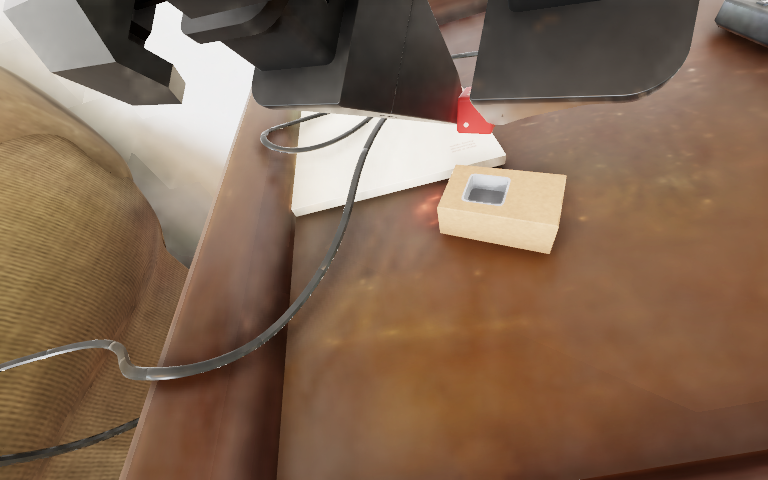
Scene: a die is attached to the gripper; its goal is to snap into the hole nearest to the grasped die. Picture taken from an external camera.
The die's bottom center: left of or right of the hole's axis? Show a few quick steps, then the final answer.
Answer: Bottom at [477, 127], hole at [486, 189]
Gap along the axis ≈ 24.8 mm
Pushed straight in, it lands at [476, 174]
Its miss has a component of 10.2 px left
Scale that way ≈ 2.28 px/mm
Offset = 10.2 / 2.28 = 4.5 mm
So: Left

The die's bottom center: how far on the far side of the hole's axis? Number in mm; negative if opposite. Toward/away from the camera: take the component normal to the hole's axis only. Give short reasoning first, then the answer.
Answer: Bottom at [477, 127], hole at [486, 189]
Gap along the axis ≈ 24.8 mm
Pushed straight in, it lands at [476, 174]
Its miss has a component of 15.2 px farther from the camera
Scale that way ≈ 1.5 px/mm
Offset = 15.2 / 1.5 = 10.1 mm
So: 10.1

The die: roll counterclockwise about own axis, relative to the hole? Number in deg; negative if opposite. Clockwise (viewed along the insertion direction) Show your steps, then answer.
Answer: Across its bottom, its midline runs from [459, 127] to [495, 128]
Matched to the hole, that would run from [460, 126] to [494, 128]
So it's rolled about 2° counterclockwise
So: 2

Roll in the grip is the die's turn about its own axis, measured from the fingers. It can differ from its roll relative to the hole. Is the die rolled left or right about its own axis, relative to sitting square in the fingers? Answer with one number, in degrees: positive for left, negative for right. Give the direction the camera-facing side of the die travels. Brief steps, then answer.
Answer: Across its bottom, its midline runs from [459, 127] to [495, 128]
Square in the fingers, that would run from [460, 126] to [494, 128]
So it's rolled about 2° right
So: -2

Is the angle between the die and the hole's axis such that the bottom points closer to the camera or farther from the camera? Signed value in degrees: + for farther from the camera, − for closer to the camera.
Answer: -11

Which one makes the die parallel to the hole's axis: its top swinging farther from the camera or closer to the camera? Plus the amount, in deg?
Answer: 11° closer

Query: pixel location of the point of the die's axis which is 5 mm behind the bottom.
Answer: [477, 115]

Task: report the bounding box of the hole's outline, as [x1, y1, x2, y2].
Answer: [462, 174, 509, 205]

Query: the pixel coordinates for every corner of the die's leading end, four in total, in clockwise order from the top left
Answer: [463, 120], [497, 121], [492, 135], [455, 134]

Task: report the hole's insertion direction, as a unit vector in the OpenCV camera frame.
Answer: [0.22, 0.60, 0.77]

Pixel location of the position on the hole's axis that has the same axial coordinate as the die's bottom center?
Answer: [488, 142]
